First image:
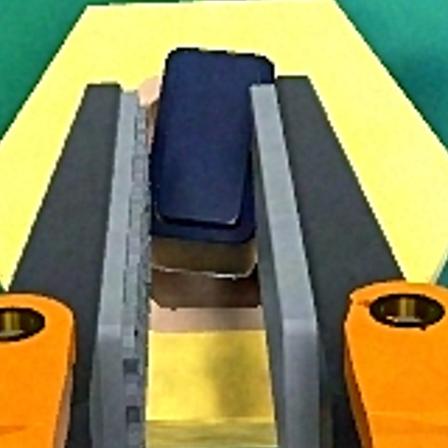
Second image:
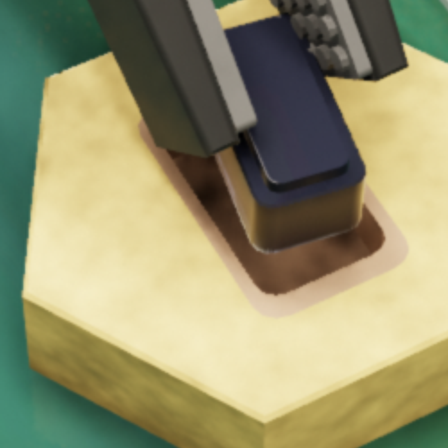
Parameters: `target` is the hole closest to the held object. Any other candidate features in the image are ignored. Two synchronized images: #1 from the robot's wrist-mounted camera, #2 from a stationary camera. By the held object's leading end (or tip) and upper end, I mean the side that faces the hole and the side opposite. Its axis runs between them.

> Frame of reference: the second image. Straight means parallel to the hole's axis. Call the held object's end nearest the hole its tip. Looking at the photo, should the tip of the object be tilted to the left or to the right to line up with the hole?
To the right.
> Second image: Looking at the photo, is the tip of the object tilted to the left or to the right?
To the left.
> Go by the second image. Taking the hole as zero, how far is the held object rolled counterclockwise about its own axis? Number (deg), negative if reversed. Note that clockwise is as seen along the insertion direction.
-8.7
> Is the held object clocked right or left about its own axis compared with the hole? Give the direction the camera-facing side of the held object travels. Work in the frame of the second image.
Left
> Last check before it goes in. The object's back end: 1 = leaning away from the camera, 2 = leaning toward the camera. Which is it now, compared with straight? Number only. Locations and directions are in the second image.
2
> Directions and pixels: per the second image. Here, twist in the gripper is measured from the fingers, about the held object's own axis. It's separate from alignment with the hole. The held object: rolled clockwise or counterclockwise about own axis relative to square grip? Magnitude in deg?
Clockwise, 9.3°
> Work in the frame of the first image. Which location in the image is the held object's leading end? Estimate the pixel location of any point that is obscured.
x=211, y=179
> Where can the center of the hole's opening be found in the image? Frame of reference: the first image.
x=215, y=196
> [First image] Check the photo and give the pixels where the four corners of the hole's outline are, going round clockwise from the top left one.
x=146, y=95, x=277, y=90, x=288, y=305, x=149, y=310
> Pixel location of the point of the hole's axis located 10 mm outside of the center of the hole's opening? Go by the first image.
x=212, y=169
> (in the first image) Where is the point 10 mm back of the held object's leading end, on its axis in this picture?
x=209, y=145
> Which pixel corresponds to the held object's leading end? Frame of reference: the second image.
x=274, y=157
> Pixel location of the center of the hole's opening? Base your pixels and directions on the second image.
x=271, y=186
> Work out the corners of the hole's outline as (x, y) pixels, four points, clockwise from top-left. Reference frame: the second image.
x=152, y=129, x=275, y=78, x=393, y=244, x=266, y=302
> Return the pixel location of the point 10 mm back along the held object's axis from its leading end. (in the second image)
x=277, y=112
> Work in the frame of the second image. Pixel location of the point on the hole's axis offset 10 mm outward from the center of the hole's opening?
x=272, y=137
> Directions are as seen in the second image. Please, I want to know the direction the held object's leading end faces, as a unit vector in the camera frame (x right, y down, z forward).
[-0.05, 0.62, 0.79]
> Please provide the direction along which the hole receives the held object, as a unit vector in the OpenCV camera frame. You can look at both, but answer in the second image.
[-0.03, 0.67, 0.74]
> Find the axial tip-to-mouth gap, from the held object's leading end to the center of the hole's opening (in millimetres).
5.9 mm
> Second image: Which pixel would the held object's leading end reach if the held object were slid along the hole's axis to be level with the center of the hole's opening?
x=274, y=186
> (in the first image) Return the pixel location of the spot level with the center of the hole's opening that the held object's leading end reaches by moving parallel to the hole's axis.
x=212, y=195
